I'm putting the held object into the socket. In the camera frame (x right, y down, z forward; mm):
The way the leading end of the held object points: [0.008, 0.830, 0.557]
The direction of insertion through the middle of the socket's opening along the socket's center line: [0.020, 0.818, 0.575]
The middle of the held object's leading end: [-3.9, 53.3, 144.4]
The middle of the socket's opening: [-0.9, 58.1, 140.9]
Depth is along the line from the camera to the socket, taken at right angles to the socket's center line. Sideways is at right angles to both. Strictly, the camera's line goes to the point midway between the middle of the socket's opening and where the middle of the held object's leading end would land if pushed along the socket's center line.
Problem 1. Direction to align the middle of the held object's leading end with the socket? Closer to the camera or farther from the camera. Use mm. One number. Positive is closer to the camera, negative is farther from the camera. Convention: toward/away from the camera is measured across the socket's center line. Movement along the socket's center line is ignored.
5.8
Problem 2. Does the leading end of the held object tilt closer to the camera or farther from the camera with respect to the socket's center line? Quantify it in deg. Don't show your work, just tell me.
Closer, 1.2°
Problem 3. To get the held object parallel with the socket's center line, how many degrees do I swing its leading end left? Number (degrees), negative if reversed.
-0.7
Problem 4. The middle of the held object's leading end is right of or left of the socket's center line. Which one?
Left
